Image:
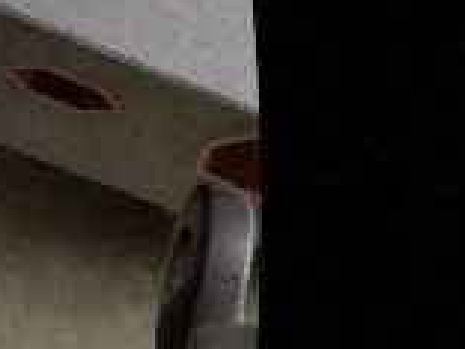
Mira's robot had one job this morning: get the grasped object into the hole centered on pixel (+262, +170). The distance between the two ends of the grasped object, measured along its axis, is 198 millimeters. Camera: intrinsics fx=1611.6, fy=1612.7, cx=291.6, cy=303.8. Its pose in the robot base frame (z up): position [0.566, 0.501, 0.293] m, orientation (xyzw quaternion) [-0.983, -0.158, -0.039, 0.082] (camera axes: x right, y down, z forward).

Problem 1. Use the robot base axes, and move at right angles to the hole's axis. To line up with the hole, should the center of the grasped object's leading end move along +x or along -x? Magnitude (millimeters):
+x, 4 mm
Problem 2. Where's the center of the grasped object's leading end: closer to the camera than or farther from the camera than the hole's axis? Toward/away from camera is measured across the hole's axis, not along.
closer
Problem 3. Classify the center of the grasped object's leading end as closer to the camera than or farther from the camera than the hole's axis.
closer
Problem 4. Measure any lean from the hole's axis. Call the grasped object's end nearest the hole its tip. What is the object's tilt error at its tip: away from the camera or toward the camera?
The tip is off by 7° away from the camera.
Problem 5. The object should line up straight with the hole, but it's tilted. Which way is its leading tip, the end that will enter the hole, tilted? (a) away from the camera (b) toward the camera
a
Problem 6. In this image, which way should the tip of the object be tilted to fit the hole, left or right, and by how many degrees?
Right, 12 degrees
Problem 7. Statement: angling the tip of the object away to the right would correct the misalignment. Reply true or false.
true
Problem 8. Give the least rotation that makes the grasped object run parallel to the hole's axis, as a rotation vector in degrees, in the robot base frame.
[7, 0, -12]
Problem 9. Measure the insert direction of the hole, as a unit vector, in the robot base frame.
[0.00, 1.00, 0.00]
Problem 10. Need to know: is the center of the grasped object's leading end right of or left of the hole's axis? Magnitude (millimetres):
left, 4 mm
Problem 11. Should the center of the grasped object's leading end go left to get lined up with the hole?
no
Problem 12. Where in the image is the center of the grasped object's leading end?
(214, 189)
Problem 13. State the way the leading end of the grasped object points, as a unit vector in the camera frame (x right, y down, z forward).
[0.08, -0.96, 0.28]
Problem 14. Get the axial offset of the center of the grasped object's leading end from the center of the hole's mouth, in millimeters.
6 mm
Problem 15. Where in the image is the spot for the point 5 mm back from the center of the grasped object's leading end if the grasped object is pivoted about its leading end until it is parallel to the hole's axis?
(200, 231)
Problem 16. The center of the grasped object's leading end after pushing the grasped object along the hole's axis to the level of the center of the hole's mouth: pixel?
(232, 138)
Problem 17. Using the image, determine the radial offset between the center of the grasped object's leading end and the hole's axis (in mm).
10 mm
